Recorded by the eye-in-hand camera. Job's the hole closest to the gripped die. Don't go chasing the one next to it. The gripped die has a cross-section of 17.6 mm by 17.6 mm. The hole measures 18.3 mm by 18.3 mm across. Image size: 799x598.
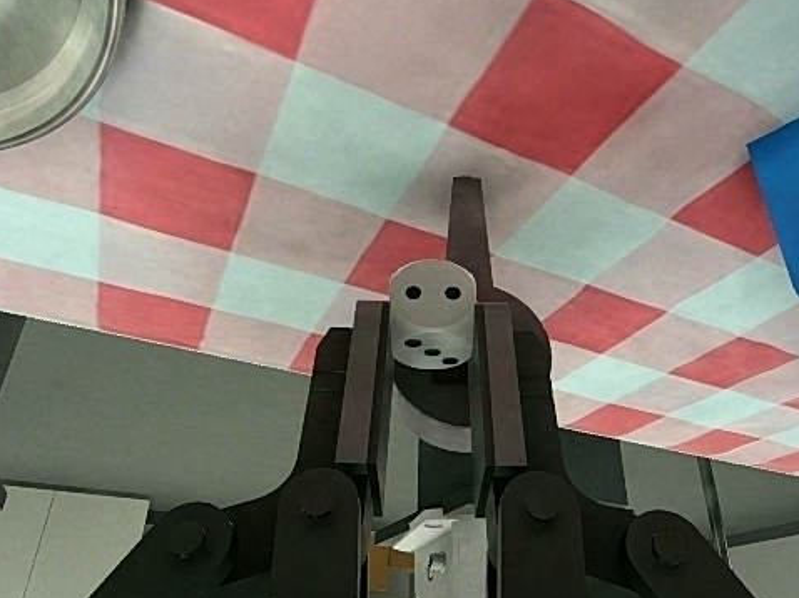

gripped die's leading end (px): (431, 336)
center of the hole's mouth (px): (469, 350)
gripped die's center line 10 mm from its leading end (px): (432, 312)
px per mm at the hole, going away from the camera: 3.6
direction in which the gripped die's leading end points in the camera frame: [-0.03, 0.45, 0.89]
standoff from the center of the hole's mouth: 10.5 mm
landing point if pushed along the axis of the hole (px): (430, 357)
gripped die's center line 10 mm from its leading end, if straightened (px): (432, 312)
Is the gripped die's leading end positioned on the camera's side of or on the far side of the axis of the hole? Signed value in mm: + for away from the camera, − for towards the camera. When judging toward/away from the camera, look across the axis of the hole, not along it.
-3.1
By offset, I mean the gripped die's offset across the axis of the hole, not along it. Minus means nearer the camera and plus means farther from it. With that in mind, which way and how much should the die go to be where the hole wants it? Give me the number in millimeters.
+3.1 mm
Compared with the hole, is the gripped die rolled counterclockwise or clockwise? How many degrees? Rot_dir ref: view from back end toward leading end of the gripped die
1° counterclockwise
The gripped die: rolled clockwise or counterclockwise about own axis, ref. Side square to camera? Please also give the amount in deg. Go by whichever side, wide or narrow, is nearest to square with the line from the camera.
2° counterclockwise
